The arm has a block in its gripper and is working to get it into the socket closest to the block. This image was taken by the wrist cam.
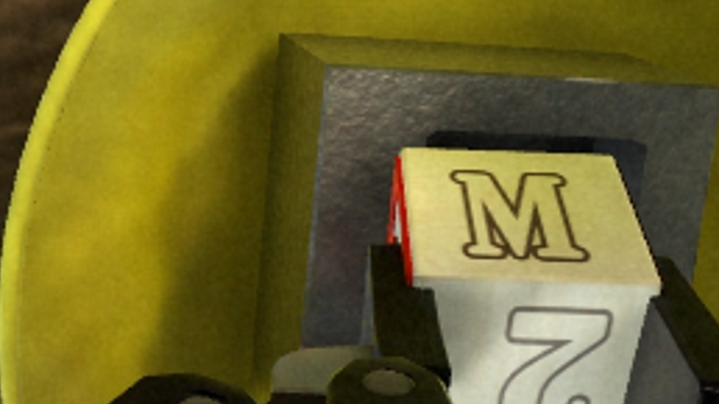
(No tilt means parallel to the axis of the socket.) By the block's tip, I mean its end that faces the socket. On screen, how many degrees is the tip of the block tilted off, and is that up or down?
17.1°, up
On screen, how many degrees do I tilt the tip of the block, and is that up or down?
17.1°, down
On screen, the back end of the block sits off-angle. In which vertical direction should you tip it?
Up
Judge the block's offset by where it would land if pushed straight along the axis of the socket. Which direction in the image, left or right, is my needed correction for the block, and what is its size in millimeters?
Right, 10.3 mm
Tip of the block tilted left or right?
Right
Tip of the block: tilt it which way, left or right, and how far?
11.8° to the left
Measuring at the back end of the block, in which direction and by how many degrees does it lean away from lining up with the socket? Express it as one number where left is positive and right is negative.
+11.8°
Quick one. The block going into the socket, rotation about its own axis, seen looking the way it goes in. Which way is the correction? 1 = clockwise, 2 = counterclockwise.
1
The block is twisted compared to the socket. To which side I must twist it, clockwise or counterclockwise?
Clockwise
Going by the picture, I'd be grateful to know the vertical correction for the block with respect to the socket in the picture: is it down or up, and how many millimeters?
Down, 5.6 mm
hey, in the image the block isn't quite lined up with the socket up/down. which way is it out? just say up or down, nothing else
up
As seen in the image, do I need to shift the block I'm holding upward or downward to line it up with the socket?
downward
